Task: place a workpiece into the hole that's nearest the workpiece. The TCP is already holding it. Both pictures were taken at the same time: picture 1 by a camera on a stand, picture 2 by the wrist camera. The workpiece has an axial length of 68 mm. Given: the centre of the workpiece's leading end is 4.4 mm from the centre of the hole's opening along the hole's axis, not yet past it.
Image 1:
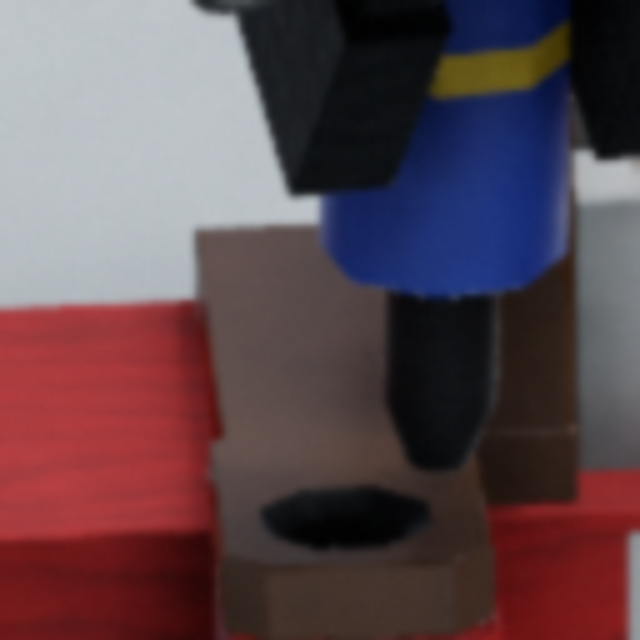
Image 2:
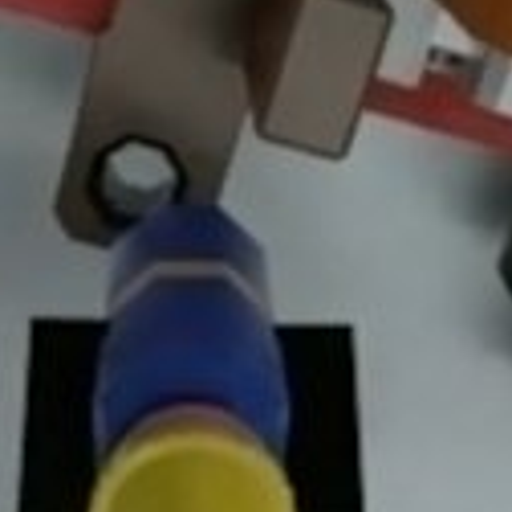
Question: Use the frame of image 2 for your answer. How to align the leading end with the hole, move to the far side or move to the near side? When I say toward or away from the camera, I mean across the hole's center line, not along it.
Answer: near side
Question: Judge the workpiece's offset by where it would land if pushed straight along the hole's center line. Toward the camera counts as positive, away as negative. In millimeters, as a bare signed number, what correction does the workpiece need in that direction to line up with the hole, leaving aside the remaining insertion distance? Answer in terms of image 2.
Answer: 2
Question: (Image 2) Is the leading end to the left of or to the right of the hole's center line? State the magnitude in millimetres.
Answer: right, 6 mm
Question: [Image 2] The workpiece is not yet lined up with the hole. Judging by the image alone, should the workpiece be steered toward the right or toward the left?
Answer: Toward the left
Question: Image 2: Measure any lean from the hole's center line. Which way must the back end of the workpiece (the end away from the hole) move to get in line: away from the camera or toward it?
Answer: Toward it
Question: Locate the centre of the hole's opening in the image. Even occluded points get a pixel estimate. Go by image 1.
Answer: x=345, y=518
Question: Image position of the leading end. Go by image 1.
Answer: x=437, y=461
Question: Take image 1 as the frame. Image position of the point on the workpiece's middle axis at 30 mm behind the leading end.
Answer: x=446, y=64
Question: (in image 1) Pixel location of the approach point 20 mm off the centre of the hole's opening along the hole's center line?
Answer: x=339, y=252
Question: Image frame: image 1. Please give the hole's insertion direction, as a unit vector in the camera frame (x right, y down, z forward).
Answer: [0.02, 0.92, 0.38]
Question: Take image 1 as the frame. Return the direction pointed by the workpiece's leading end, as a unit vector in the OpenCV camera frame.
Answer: [-0.02, 0.90, 0.43]
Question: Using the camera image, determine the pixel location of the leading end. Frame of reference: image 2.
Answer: x=186, y=219
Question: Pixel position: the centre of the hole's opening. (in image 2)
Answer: x=136, y=186
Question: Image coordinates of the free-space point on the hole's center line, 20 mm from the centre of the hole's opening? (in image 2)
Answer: x=127, y=241
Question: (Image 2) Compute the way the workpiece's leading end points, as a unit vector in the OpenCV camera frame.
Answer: [-0.01, -0.44, 0.90]
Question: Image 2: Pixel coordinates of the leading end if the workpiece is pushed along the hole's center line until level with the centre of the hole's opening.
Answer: x=187, y=208
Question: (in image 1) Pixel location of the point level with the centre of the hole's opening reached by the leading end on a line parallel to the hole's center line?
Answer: x=439, y=519
